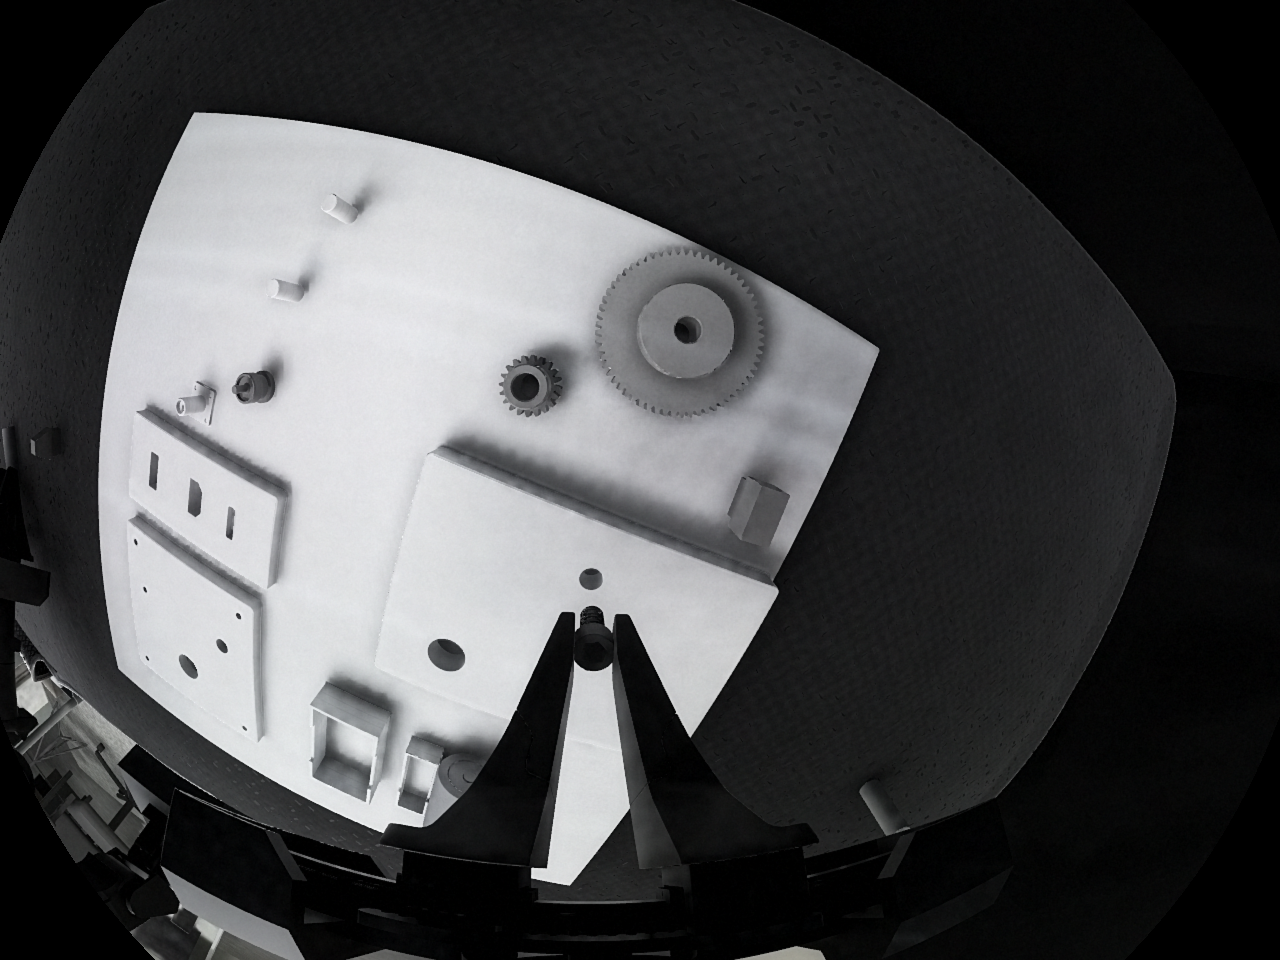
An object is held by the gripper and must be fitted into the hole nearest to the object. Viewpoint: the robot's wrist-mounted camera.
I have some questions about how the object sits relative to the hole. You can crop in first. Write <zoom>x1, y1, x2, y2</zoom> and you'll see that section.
<zoom>530, 550, 680, 700</zoom>
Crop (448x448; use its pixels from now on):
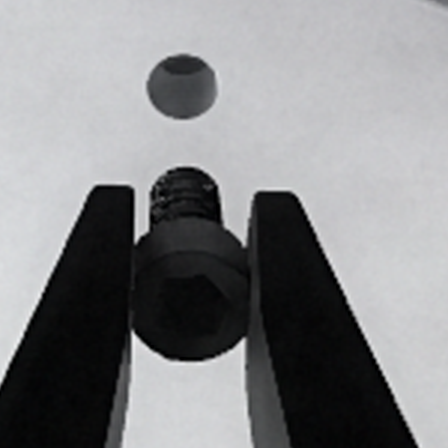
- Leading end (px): [184, 196]
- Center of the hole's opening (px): [182, 87]
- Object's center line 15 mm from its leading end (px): [187, 250]
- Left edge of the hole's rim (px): [147, 87]
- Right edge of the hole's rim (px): [218, 87]
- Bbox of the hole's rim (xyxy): [147, 55, 217, 119]
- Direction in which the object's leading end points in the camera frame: [-0.12, -0.10, 0.99]
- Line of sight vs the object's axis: 22°
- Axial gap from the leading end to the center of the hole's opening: 2.5 cm
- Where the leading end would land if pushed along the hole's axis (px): [183, 103]
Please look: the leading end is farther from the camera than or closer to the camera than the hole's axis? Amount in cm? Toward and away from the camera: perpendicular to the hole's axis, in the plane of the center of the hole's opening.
0.2 cm farther
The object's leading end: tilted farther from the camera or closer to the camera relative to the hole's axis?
Farther
